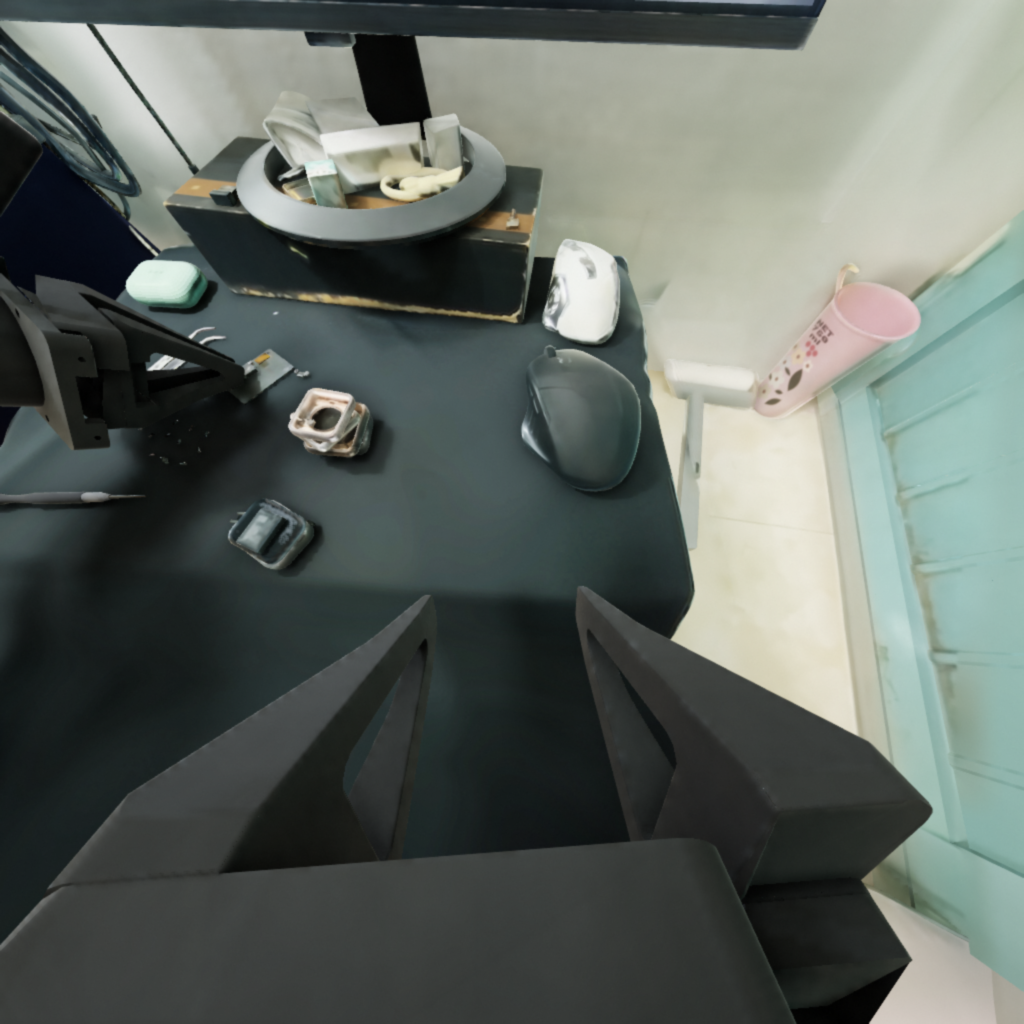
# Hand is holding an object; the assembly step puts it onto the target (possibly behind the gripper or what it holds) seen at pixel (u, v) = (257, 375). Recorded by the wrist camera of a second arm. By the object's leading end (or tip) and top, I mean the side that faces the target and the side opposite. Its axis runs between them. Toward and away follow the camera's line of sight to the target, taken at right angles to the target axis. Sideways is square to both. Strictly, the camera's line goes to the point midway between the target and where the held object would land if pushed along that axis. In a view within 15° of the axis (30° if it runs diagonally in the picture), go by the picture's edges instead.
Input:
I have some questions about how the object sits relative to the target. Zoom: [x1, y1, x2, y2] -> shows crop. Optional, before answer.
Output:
[170, 300, 350, 480]
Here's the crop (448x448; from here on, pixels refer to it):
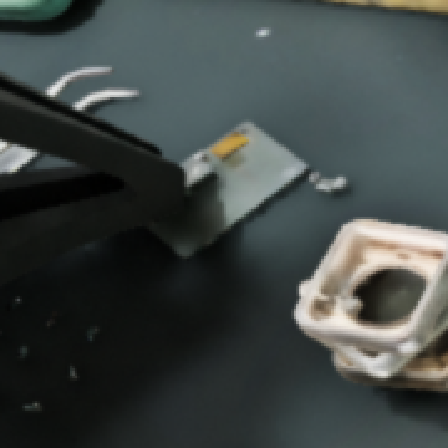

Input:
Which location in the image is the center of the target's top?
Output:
[216, 186]

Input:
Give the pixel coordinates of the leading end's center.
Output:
[173, 193]

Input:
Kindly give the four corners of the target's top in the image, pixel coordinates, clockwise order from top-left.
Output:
[122, 207], [247, 119], [309, 166], [184, 260]

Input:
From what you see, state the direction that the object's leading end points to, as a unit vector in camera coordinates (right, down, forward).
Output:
[-0.02, 0.34, 0.94]

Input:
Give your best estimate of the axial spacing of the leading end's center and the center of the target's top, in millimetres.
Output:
2 mm

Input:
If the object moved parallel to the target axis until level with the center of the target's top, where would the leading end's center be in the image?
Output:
[178, 198]

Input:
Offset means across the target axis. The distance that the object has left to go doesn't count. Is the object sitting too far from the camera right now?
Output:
Yes

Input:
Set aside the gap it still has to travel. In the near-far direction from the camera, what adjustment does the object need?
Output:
Move it nearer the camera.
